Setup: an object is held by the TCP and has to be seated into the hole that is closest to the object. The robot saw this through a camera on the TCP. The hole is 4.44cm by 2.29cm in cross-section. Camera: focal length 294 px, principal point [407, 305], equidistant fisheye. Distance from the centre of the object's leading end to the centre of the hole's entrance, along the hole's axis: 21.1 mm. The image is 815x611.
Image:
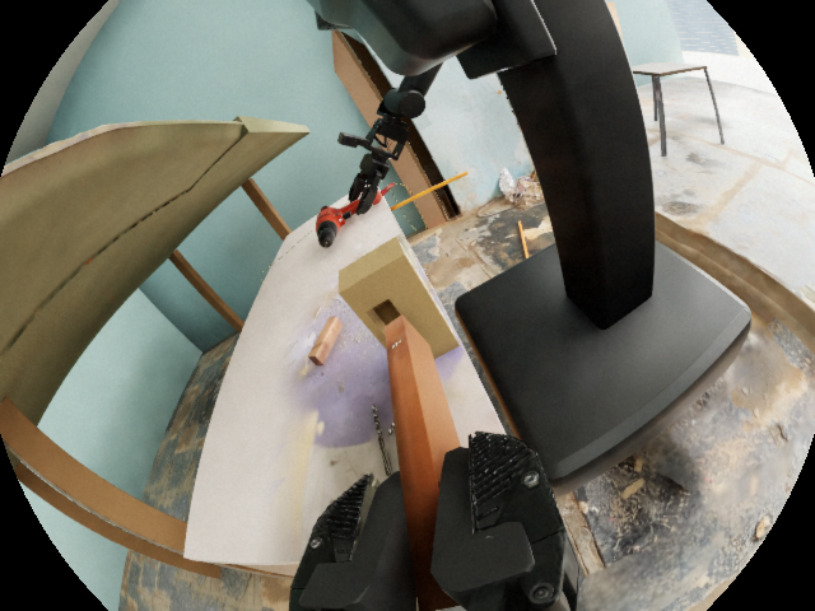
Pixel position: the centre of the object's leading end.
[407, 336]

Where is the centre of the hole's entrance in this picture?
[390, 322]

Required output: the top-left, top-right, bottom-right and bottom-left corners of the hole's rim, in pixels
[365, 312], [388, 298], [413, 332], [391, 344]

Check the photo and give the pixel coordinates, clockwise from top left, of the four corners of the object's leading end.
[383, 327], [402, 314], [430, 345], [412, 357]

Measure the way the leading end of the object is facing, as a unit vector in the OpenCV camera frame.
[-0.11, -0.45, 0.89]

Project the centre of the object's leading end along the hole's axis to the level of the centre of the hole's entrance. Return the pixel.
[403, 321]

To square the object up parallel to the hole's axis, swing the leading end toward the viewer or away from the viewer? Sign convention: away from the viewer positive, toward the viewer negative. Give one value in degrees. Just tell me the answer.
-7

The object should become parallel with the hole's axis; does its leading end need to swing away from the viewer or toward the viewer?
Toward

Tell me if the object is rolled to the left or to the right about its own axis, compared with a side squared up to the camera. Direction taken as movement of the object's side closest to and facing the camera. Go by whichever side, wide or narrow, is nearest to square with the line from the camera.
Left

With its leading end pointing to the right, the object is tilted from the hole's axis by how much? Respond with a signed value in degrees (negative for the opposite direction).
3

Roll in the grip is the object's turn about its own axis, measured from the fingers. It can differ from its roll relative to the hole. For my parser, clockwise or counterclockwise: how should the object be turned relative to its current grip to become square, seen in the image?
clockwise

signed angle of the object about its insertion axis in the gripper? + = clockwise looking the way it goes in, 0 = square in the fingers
-8°

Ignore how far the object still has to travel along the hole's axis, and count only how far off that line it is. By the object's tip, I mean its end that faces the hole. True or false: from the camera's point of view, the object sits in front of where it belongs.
False

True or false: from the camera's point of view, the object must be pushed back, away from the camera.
False

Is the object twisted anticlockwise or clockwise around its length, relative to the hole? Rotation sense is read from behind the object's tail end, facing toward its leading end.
Anticlockwise

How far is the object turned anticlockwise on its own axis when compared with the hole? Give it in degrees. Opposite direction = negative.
7

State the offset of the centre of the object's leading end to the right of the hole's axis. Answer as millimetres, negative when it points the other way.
11.1

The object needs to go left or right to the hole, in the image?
Left
